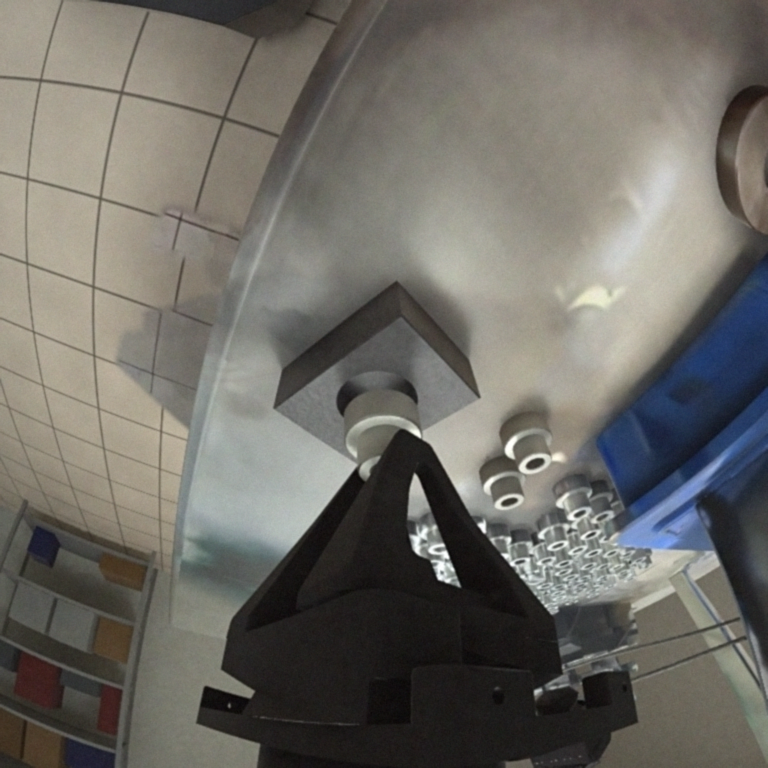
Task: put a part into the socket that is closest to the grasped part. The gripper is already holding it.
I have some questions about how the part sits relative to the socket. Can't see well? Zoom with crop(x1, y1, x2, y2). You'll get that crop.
crop(310, 320, 460, 470)
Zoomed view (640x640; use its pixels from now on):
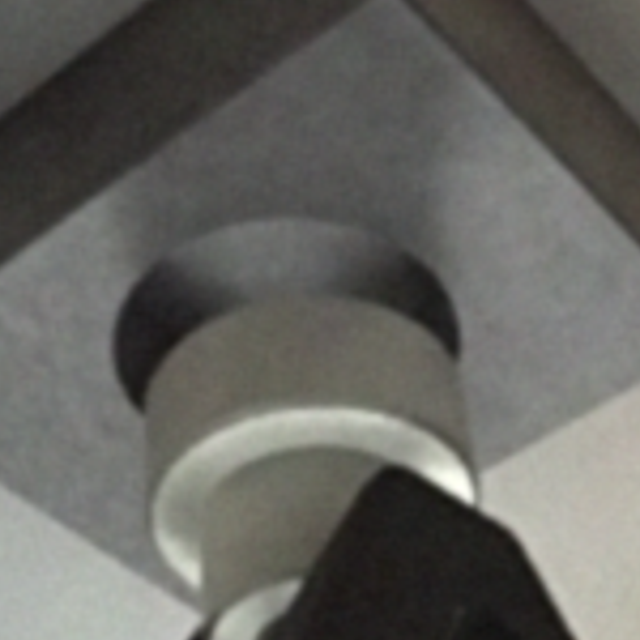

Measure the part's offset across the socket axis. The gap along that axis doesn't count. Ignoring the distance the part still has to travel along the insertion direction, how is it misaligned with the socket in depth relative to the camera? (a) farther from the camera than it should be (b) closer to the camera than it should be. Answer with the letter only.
b

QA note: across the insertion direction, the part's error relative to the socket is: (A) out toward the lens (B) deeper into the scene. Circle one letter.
A
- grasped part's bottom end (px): [304, 413]
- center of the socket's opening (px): [286, 352]
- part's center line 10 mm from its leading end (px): [311, 496]
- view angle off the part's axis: 47.1 degrees
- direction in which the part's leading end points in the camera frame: [-0.07, -0.67, 0.74]

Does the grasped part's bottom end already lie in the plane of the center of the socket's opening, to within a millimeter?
no
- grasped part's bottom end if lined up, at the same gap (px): [289, 431]
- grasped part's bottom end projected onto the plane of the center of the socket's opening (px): [301, 334]
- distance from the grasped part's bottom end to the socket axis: 2.8 mm
